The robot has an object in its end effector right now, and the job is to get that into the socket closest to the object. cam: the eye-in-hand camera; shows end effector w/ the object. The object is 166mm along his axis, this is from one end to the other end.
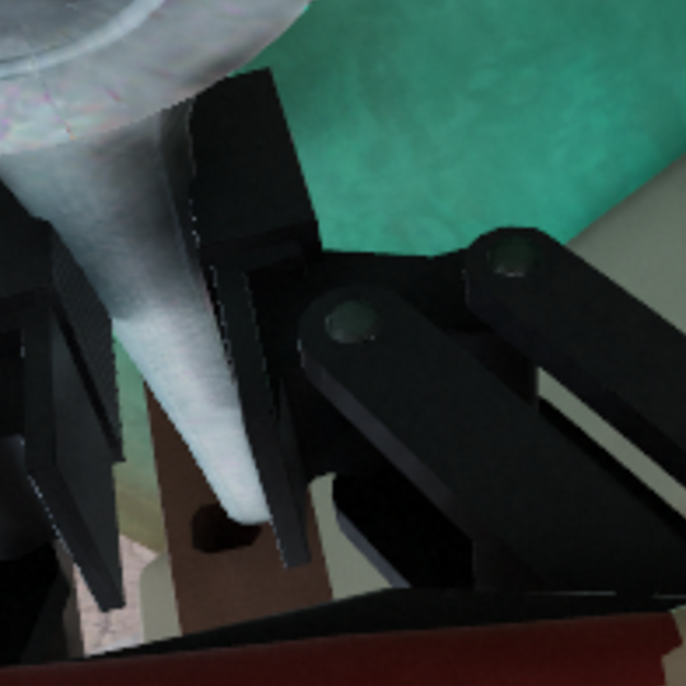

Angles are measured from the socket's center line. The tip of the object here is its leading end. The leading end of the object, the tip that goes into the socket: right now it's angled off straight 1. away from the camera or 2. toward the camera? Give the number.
1
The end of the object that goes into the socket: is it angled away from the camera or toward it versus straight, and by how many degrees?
Away from the camera, 14.3°
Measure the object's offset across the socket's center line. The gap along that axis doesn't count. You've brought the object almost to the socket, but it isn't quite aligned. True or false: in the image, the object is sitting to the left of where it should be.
False
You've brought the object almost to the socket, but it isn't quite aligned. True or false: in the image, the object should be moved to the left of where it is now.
True
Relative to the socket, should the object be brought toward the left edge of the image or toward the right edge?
It should be brought toward the left edge.
